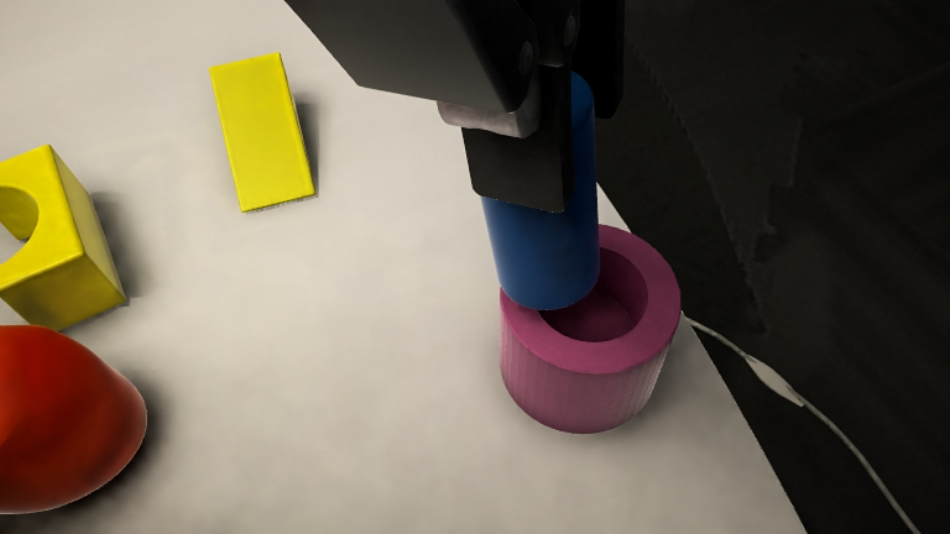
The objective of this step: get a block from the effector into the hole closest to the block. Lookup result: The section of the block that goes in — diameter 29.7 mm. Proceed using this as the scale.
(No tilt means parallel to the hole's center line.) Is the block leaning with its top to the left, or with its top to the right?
Top to the left

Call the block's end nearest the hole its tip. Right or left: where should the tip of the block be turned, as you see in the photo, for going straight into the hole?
left

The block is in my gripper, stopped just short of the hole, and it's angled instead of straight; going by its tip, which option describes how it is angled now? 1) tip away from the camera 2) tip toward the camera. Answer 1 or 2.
2

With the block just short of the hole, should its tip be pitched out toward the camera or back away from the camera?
Back away from the camera

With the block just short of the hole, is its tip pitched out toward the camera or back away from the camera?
Out toward the camera

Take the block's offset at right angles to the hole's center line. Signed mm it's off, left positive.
12.7 mm

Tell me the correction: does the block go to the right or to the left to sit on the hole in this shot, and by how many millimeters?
To the right, 12.7 millimeters

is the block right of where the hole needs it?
no
